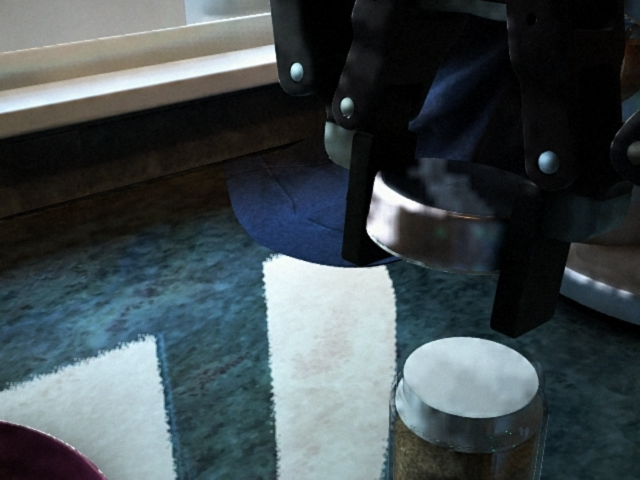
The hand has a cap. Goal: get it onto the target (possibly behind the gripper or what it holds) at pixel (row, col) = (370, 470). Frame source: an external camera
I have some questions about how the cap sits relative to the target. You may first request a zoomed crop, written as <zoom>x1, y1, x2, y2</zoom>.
<zoom>240, 110, 590, 460</zoom>
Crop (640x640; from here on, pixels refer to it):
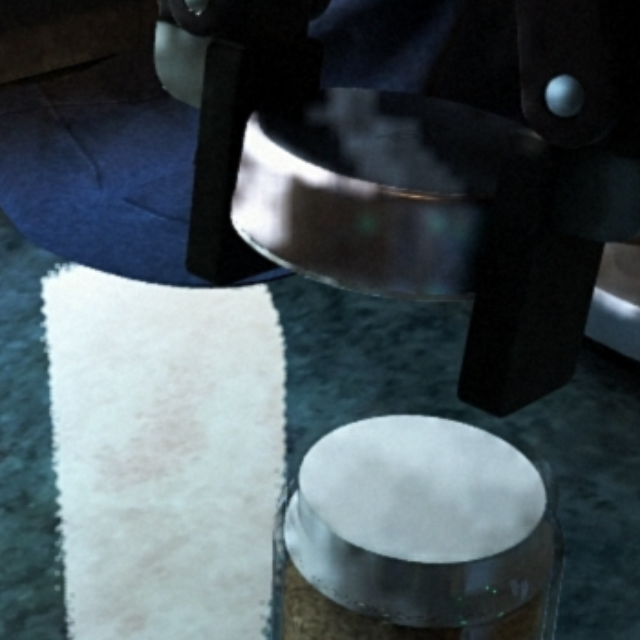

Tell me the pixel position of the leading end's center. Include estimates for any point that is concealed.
(385, 232)

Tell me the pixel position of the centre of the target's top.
(421, 477)

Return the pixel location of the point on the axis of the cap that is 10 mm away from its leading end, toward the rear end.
(397, 167)

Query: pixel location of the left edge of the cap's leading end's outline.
(231, 206)

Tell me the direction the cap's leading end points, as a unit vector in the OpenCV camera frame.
[-0.10, 0.91, 0.41]

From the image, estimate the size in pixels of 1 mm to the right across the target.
6.8

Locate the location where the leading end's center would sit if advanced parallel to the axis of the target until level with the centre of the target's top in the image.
(374, 450)

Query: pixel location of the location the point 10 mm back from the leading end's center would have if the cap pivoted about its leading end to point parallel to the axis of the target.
(388, 168)

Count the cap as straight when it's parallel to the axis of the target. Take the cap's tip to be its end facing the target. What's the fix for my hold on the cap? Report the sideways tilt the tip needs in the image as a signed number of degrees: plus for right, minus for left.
6.7°

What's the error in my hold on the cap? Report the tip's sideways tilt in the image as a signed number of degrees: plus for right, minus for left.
-6.7°

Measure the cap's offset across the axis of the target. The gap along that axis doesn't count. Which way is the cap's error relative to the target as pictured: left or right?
Left

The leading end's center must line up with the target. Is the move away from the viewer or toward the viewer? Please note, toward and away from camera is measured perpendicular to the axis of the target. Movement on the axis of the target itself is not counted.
toward

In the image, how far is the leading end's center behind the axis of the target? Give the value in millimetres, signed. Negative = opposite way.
6.0

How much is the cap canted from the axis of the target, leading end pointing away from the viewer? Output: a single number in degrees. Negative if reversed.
-3.5

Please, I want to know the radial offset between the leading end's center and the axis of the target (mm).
9.4 mm
